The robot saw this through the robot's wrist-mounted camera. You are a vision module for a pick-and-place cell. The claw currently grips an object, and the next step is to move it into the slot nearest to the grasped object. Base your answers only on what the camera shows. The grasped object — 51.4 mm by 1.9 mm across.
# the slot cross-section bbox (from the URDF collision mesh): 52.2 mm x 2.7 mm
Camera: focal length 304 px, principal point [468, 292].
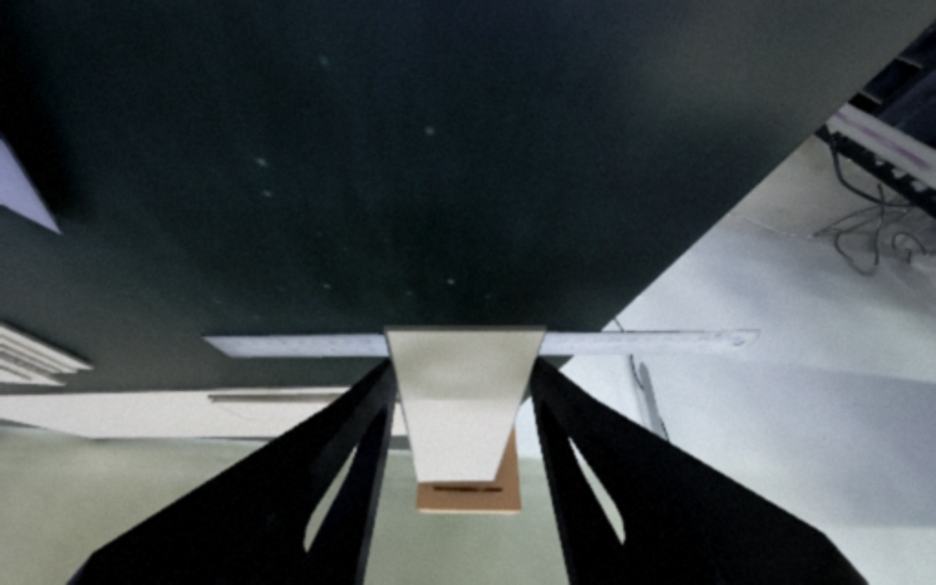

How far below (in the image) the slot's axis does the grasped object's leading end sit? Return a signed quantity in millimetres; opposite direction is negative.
-3
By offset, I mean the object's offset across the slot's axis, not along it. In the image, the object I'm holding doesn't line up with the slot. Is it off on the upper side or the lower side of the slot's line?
upper
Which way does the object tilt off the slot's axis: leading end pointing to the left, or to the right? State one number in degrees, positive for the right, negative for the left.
-3.2
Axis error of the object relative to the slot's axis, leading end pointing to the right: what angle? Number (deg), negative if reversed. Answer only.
-3.2
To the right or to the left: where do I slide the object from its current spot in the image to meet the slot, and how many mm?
To the right, 8 mm
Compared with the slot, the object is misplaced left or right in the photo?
Left
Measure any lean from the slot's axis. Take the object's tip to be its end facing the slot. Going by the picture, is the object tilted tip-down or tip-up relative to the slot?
tip-down
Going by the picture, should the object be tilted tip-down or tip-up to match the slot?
tip-up
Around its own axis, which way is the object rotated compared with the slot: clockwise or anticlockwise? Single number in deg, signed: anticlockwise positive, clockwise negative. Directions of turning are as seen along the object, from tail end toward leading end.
2.0
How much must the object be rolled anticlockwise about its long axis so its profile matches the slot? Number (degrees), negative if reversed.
-2.0
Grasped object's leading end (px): [456, 479]
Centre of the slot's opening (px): [467, 489]
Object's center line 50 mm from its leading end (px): [457, 454]
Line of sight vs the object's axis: 14.6 degrees
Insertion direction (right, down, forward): [0.01, 0.61, 0.79]
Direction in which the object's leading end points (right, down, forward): [-0.05, 0.72, 0.69]
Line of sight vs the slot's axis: 5.0 degrees
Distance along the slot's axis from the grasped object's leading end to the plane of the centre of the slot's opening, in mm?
Hard to tell when looking along the axis: probably 26 to 54 mm. A look from the side would help.
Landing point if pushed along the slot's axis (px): [457, 485]
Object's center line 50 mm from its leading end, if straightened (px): [452, 468]
